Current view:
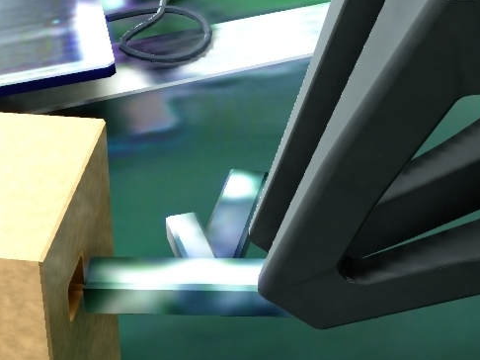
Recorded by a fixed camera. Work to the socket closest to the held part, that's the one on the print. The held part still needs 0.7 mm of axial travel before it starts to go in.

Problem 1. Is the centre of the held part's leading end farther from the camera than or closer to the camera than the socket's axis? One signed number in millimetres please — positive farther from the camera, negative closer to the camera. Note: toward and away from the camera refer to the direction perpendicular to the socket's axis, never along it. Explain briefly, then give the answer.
Leading end at (86, 284), socket at (76, 288)
Gap along the axis ≈ 0.7 mm
Pushed straight in, it lands at (83, 284)
Its miss has a component of 6.5 px farther from the camera
Scale that way ≈ 1.31 px/mm
Offset = 6.5 / 1.31 = 5.0 mm
Answer: 5.0
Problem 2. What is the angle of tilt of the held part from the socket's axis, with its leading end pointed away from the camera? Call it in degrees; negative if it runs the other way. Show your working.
If it were straight, the held part would be seen about 77° from end-on
It's seen about 77° from end-on
Its rear end leans 77 - 77 = 0°
Answer: 0
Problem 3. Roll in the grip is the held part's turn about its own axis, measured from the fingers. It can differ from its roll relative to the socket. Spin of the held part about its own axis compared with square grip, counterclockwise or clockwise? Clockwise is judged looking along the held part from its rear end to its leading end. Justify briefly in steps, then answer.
Across its leading end, its midline runs from (84, 268) to (88, 300)
Square in the fingers, that would run from (84, 270) to (89, 298)
So it's rolled about 6° clockwise
Answer: Clockwise
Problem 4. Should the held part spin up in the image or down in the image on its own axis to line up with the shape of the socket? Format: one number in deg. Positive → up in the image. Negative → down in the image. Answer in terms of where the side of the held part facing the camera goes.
1
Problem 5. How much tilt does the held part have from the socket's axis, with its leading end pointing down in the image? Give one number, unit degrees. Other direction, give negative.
2
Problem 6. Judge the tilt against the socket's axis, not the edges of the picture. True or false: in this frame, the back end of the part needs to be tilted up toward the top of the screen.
False
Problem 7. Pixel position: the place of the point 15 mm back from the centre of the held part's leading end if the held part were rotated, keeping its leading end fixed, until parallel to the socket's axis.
(170, 292)
